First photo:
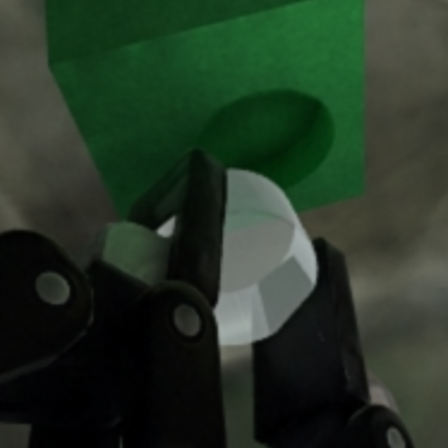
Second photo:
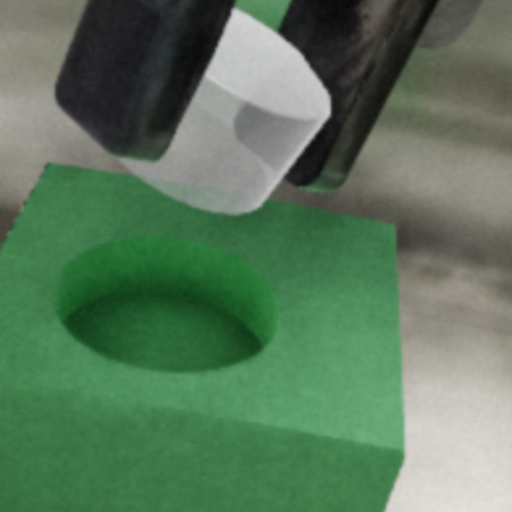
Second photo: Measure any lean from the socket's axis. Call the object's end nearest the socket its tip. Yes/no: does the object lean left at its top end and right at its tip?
no

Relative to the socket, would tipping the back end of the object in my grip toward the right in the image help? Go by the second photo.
No

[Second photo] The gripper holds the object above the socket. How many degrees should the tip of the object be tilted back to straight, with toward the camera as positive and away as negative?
+3°

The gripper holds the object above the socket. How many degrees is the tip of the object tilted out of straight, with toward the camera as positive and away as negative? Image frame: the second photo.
-3°

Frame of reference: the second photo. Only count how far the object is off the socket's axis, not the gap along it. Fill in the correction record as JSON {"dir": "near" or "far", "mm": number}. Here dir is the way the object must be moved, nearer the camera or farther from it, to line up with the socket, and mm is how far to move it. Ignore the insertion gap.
{"dir": "near", "mm": 13}

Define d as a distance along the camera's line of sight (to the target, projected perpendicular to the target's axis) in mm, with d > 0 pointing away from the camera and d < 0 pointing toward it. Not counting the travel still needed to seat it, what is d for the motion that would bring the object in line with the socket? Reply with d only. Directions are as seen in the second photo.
-13

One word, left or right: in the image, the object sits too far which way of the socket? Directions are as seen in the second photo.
left
